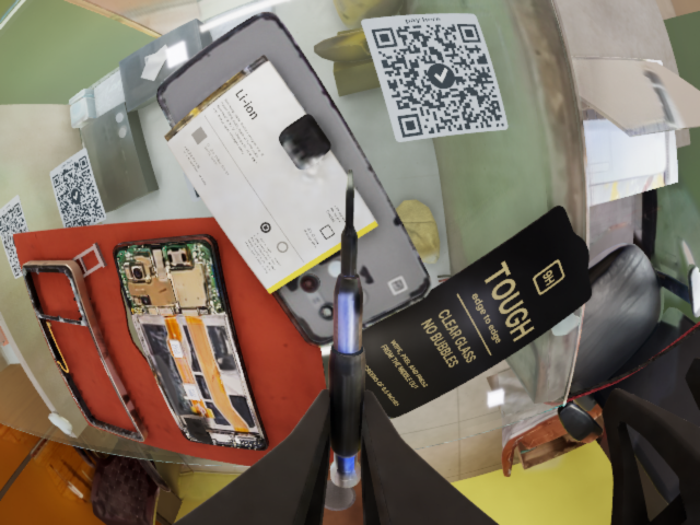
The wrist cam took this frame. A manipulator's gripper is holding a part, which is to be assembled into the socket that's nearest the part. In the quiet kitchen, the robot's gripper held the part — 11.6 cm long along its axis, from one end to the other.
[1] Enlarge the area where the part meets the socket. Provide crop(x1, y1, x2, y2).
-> crop(260, 355, 430, 525)
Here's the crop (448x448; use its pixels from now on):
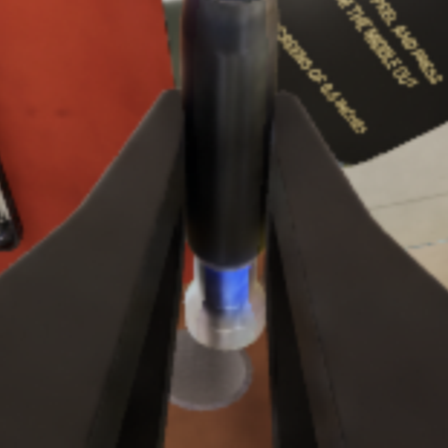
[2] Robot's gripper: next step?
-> Tilt the part's tail end 3.1° to the right, pivoting on its leading end. Shift the part 3.4 mm to the left and 5.5 mm away from the viewer. Then guide it straight in.
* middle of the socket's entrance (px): (200, 368)
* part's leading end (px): (225, 321)
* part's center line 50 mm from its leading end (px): (227, 97)
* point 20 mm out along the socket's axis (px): (204, 314)
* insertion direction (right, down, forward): [-0.07, 0.94, 0.34]
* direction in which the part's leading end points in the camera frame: [-0.01, 0.95, 0.32]
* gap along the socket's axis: 27.3 mm
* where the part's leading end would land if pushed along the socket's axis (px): (216, 394)
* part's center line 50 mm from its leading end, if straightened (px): (250, 102)
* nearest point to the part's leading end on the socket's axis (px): (206, 292)
